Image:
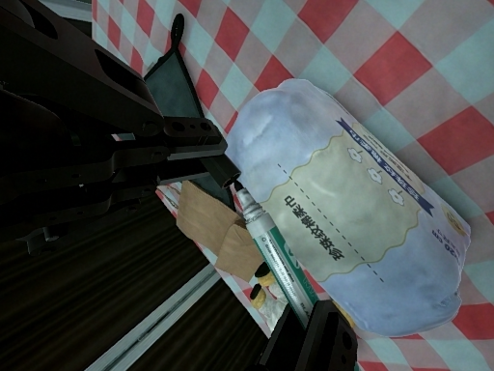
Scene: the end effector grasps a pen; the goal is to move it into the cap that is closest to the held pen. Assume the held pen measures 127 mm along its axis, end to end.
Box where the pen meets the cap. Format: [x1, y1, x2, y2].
[190, 150, 290, 250]
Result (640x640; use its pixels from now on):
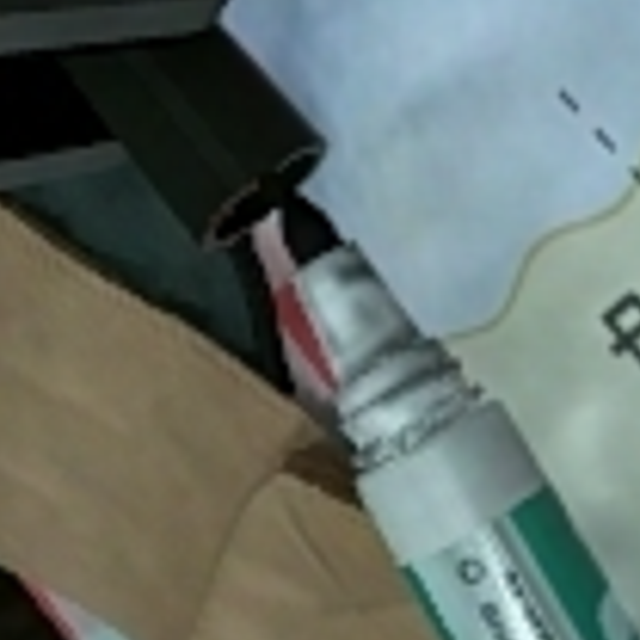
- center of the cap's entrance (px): (266, 196)
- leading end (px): (284, 192)
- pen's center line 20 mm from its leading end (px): (389, 374)
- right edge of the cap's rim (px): (316, 154)
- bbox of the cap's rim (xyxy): [214, 153, 316, 239]
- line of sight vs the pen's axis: 79°
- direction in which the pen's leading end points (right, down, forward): [-0.50, -0.85, 0.14]

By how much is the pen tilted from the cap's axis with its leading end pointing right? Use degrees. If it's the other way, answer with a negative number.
+10

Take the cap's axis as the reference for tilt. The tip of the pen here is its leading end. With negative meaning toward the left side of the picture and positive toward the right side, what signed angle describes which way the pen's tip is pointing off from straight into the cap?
+10°

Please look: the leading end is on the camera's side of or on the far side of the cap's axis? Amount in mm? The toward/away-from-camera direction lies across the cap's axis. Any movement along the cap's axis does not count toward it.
Hard to tell from this view: somewhere between 9.0 mm to the camera's side and 3.0 mm to the far side. I'd look again from closer, or from another side.
